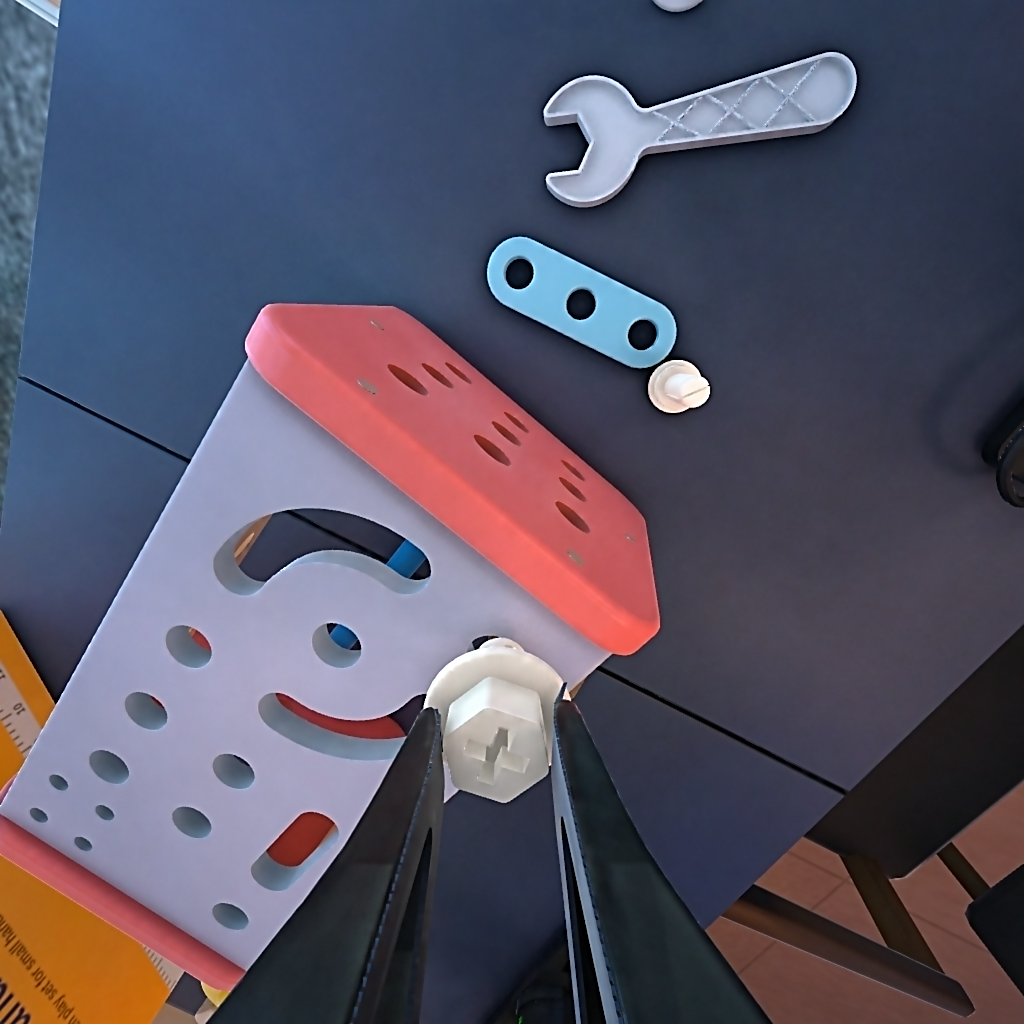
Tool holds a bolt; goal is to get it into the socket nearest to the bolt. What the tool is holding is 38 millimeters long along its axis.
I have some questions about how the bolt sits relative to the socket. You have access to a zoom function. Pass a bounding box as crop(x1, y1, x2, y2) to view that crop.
crop(400, 560, 640, 800)
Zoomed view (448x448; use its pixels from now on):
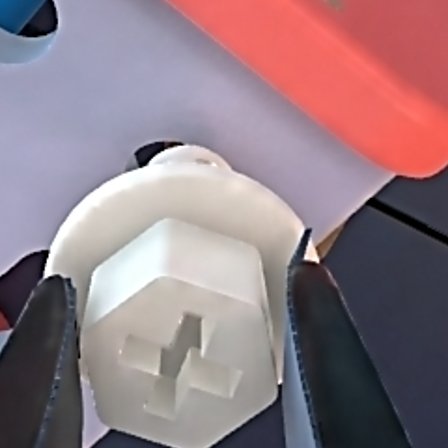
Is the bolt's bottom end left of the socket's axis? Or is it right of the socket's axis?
Right
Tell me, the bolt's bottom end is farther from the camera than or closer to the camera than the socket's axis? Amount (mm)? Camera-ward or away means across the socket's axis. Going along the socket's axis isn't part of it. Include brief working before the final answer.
Leading end at (185, 181), socket at (171, 185)
Gap along the axis ≈ 4.4 mm
Pushed straight in, it lands at (190, 164)
Its miss has a component of 25.6 px closer to the camera
Scale that way ≈ 5.55 px/mm
Offset = 25.6 / 5.55 = 4.6 mm
Answer: Closer, 4.6 mm
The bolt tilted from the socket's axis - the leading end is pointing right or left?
Left
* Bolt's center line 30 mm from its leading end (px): (178, 317)
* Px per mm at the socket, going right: 6.5
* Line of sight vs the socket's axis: 36°
